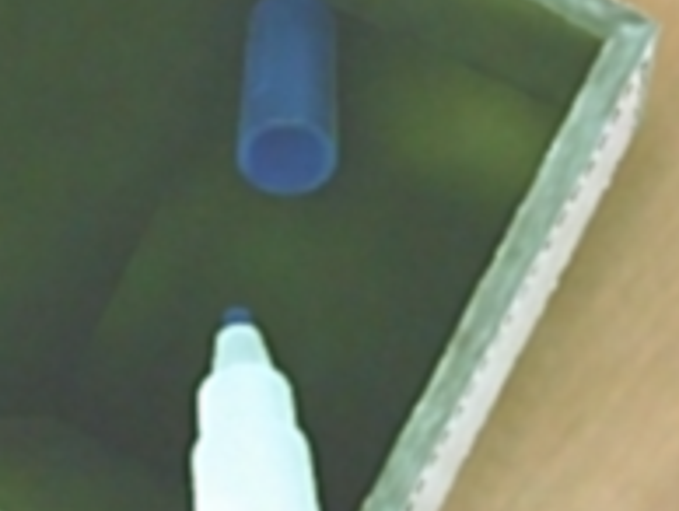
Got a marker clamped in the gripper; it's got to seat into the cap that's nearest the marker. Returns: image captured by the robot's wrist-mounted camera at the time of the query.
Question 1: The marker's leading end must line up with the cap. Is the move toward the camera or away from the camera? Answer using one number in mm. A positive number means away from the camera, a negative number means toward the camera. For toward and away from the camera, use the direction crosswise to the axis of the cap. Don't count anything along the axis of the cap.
-1
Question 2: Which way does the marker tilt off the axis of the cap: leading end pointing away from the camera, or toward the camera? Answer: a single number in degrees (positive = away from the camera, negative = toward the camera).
9
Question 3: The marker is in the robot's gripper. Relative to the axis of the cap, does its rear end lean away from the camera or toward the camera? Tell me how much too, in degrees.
toward, 9°
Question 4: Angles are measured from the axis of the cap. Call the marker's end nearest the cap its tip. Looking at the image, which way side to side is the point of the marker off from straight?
Left
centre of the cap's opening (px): (286, 158)
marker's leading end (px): (236, 315)
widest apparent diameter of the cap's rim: 80 px
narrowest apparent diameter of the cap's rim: 61 px
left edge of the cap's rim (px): (246, 156)
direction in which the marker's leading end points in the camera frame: [-0.01, -0.64, 0.77]
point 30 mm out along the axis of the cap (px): (280, 300)
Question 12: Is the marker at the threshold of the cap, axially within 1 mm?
no
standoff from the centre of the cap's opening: 33 mm
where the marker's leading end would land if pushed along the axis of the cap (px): (246, 158)
